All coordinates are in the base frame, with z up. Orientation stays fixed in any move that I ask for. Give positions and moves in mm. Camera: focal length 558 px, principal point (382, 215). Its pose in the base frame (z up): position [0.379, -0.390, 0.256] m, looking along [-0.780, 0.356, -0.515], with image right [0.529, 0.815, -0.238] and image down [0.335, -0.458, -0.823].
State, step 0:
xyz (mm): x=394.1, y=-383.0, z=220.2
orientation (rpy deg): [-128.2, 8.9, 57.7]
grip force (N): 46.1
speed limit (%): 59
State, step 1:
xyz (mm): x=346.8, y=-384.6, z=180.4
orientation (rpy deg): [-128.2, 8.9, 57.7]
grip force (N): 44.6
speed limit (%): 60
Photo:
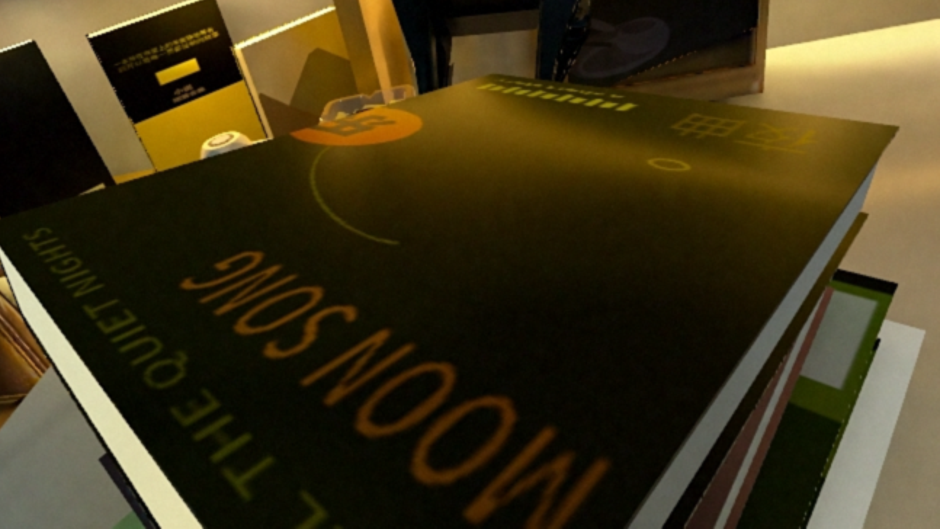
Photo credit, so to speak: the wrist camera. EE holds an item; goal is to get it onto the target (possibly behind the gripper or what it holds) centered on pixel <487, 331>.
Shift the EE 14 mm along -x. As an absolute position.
x=332.8, y=-384.6, z=180.4
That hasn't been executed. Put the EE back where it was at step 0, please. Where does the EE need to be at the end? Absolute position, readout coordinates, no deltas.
x=394.1, y=-383.0, z=220.2
